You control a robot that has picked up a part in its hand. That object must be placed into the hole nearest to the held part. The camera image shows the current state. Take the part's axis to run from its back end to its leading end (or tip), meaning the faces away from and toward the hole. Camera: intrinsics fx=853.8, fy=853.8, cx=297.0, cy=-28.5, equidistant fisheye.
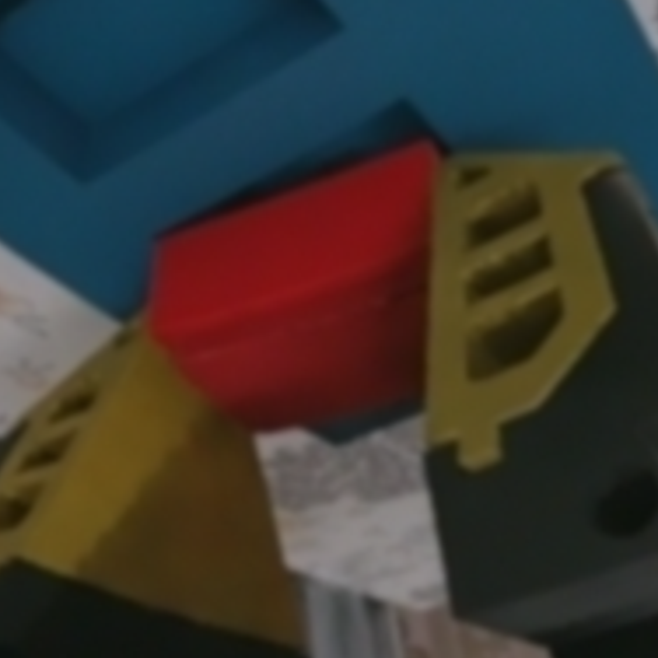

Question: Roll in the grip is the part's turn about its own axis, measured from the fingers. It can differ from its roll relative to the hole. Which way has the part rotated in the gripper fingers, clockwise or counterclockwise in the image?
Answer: Clockwise

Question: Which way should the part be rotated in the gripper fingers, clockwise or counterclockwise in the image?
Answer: Counterclockwise

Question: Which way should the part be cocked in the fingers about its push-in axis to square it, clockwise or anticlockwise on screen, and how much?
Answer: anticlockwise, 8°

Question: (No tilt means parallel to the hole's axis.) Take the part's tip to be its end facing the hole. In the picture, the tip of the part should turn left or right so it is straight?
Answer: left

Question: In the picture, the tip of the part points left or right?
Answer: right

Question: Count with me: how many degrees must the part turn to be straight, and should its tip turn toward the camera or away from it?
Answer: 2 degrees, toward the camera.

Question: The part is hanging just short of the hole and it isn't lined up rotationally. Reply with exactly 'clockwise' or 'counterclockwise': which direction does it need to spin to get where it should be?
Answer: counterclockwise

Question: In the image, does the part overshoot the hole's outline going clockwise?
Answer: Yes.
